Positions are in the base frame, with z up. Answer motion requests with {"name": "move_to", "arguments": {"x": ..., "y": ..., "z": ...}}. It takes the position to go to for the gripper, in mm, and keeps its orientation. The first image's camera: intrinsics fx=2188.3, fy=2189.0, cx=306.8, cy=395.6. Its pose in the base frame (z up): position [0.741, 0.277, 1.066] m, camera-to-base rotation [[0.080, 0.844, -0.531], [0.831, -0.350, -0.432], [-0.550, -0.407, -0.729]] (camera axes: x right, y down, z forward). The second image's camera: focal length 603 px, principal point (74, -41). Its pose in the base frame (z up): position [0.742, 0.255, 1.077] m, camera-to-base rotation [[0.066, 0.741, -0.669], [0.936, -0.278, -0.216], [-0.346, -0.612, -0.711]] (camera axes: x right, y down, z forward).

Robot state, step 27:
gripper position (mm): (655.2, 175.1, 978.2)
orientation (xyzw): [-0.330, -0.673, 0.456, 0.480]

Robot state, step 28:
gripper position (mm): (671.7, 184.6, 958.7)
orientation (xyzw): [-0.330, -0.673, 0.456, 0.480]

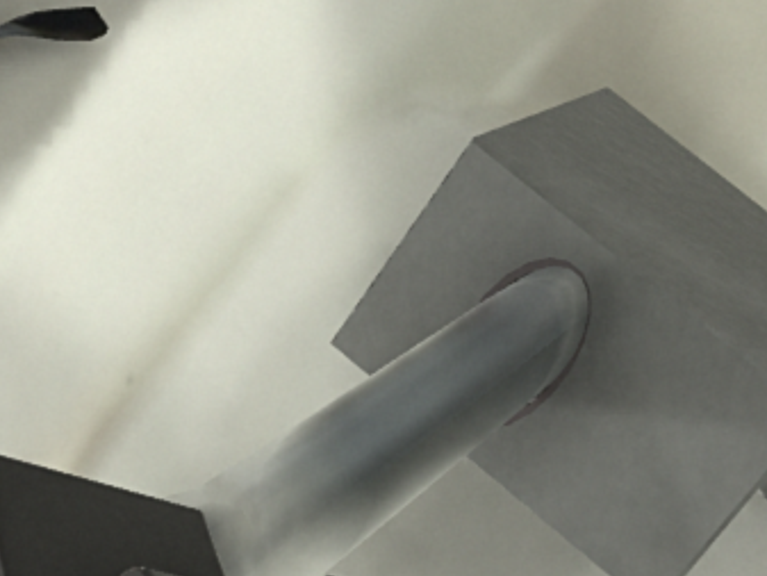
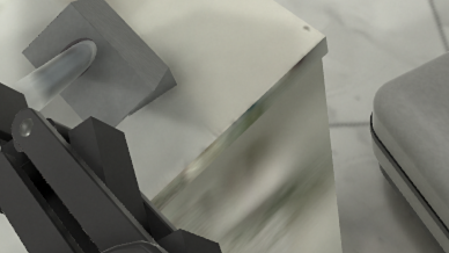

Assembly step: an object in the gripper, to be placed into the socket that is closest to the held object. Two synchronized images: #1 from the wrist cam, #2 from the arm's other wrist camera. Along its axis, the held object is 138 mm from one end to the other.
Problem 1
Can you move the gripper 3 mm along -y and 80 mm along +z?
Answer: {"name": "move_to", "arguments": {"x": 671.7, "y": 181.6, "z": 1038.7}}
